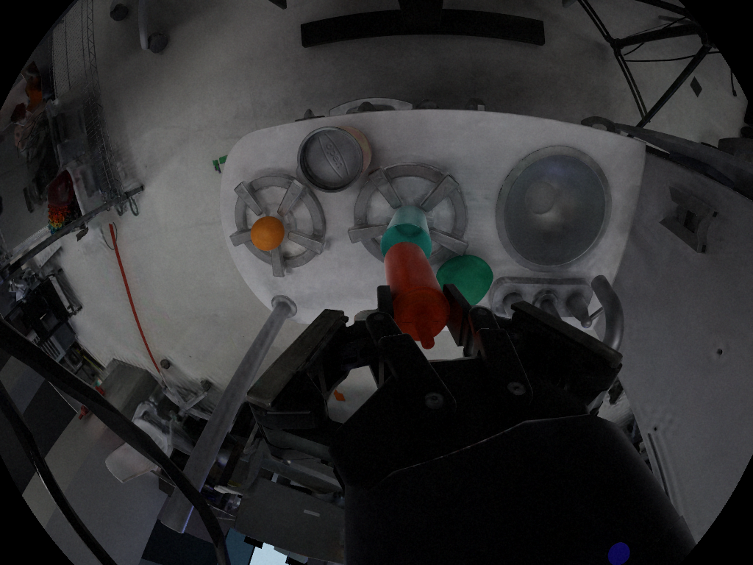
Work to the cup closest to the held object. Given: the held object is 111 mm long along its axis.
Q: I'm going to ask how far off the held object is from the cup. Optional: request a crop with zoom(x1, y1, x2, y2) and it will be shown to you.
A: zoom(260, 180, 480, 400)
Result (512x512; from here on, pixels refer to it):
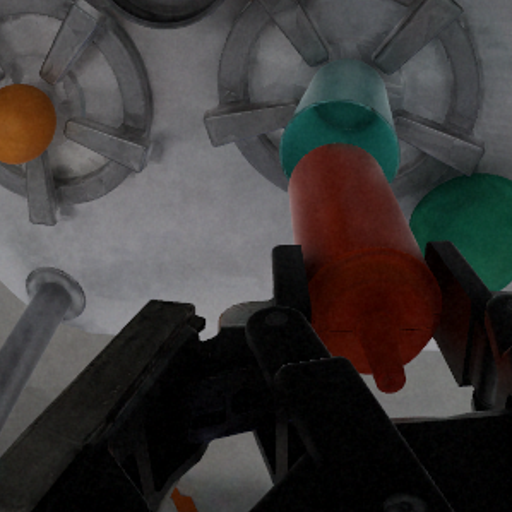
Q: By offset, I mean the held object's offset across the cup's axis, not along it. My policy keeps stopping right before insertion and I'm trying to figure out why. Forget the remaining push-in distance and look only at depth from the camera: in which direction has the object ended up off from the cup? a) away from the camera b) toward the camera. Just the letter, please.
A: b
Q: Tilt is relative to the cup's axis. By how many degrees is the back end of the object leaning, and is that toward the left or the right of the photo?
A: 8°, toward the right.
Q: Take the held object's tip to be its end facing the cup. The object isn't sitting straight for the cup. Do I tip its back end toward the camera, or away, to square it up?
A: Away
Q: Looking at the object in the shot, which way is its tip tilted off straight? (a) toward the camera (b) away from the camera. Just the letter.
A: b
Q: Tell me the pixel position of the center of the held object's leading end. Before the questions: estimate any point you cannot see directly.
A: (337, 188)
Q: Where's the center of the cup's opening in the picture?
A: (339, 155)
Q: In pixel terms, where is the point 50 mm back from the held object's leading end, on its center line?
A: (354, 250)
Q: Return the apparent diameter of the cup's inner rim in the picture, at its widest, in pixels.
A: 116 px
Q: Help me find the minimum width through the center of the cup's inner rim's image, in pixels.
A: 102 px
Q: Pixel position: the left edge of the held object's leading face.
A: (288, 184)
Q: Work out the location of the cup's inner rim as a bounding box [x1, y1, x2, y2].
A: [282, 101, 397, 205]
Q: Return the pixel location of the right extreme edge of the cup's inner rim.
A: (396, 163)
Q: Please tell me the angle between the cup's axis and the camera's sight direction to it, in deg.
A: 27°
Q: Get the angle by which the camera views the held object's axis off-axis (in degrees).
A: 22°
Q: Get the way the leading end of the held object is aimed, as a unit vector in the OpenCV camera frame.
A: [-0.01, -0.42, 0.91]
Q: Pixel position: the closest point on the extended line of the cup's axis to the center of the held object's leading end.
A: (334, 194)
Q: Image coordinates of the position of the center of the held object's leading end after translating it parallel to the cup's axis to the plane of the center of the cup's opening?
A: (342, 150)
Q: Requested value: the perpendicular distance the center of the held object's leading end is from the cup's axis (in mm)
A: 2.5 mm
